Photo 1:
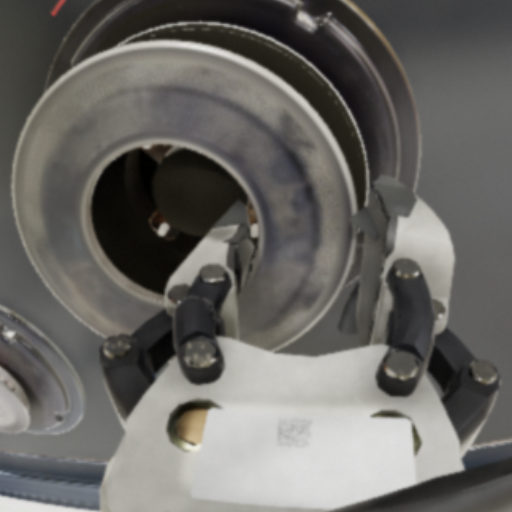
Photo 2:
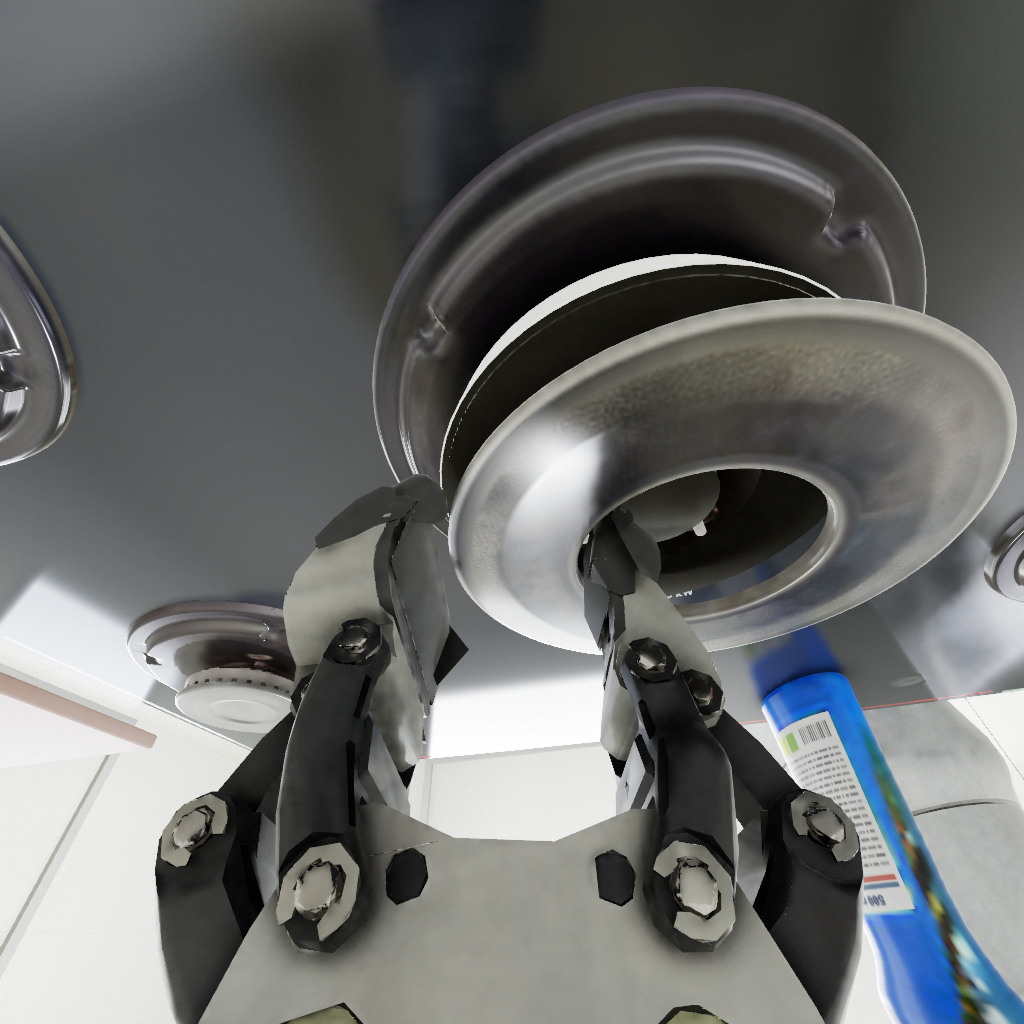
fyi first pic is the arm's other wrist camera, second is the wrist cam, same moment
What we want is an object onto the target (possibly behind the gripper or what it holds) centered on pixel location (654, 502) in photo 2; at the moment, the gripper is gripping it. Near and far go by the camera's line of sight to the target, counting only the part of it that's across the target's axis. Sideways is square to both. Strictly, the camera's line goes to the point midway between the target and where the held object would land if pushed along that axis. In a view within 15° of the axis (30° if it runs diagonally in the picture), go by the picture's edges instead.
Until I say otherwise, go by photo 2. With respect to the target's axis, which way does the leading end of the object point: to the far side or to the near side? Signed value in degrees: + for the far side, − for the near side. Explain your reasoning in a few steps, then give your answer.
Leading end at (694, 545)
10 mm back along its center line: (704, 575)
If it were straight, that would be at (705, 574)
The difference has a component of 0.7 px to the far side
At about 2.09 px/mm, that's 0.7 / 2.09 = 0.3 mm
Its tail end leans asin(0.3 / 10) = 2° that way, so its leading end points to the near side
=> -2
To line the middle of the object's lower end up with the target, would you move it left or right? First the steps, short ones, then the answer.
Leading end at (694, 545), target at (654, 502)
Gap along the axis ≈ 20.5 mm
Pushed straight on, it lands at (674, 494)
Its miss has a component of 21.6 px right
Scale that way ≈ 3.36 px/mm
Offset = 21.6 / 3.36 = 6.4 mm
=> Left
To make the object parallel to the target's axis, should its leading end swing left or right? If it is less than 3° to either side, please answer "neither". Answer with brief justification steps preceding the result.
Leading end at (694, 545)
10 mm back along its center line: (704, 575)
If it were straight, that would be at (705, 574)
The difference has a component of 1.5 px left
At about 4.02 px/mm, that's 1.5 / 4.02 = 0.4 mm
Its tail end leans asin(0.4 / 10) = 2° that way, so its leading end points right
=> neither
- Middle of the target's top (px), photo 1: (198, 194)
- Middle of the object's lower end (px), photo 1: (171, 225)
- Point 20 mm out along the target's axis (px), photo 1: (185, 217)
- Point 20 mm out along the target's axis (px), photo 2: (671, 552)
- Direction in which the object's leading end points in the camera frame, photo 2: [-0.01, -0.75, 0.66]
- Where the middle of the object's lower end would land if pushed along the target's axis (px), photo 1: (186, 200)
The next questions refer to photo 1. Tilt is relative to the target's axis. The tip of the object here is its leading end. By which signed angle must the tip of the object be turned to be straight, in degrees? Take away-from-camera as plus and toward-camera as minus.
-3°
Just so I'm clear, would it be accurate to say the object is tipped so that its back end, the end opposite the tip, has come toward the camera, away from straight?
Yes
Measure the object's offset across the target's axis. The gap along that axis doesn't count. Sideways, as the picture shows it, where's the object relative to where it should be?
Too far left
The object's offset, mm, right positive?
-3.1 mm
